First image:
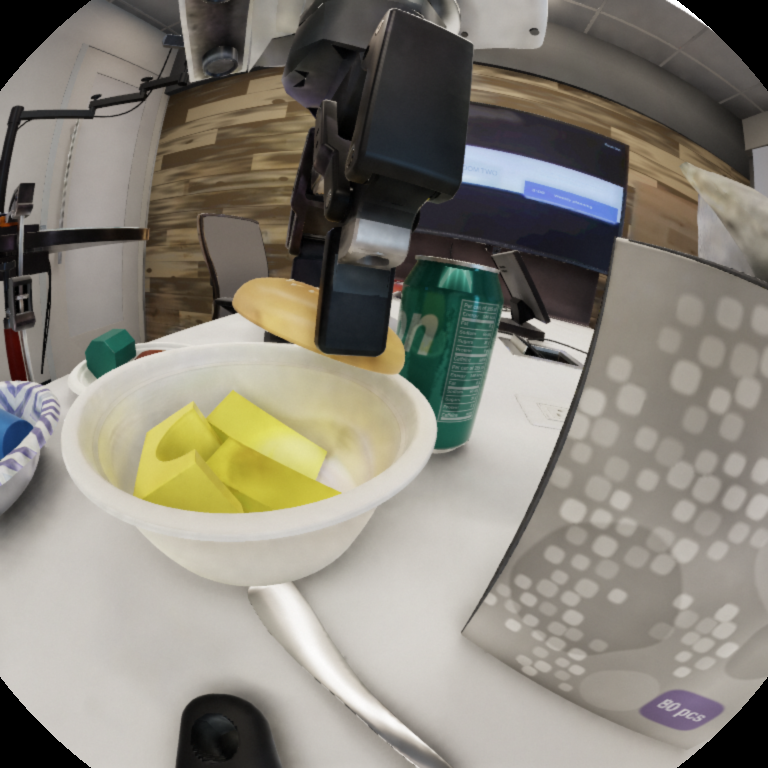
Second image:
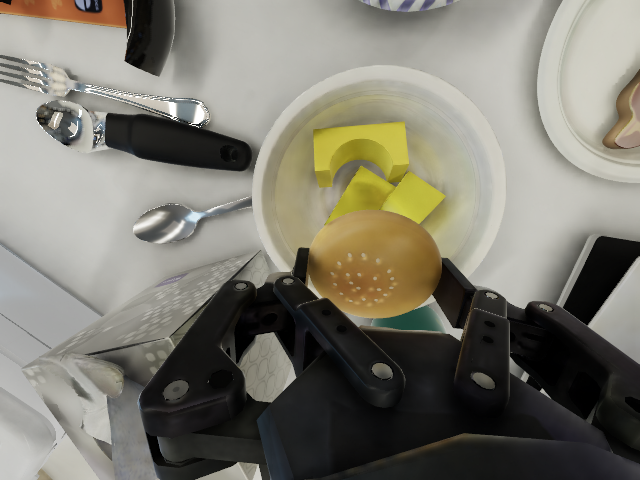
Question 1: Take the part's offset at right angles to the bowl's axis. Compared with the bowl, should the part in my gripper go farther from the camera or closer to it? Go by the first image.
It should go closer to the camera.
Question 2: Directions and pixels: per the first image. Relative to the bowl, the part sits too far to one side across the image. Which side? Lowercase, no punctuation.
right
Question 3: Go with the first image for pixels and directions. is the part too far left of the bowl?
no
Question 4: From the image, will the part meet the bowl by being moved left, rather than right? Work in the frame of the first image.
Yes
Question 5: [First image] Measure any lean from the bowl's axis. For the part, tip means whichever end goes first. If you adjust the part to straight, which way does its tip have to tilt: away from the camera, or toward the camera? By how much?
Away from the camera, 4 degrees
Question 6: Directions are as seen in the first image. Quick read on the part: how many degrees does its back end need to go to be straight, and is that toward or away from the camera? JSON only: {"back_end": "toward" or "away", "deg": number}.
{"back_end": "toward", "deg": 4}
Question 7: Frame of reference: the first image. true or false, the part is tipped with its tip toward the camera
true
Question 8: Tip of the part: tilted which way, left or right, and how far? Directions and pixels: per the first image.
19° to the left
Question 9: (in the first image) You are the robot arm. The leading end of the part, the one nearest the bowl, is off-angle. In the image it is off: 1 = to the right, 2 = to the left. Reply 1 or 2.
2
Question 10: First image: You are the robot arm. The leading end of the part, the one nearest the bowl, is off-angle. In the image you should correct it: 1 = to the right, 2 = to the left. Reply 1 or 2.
1
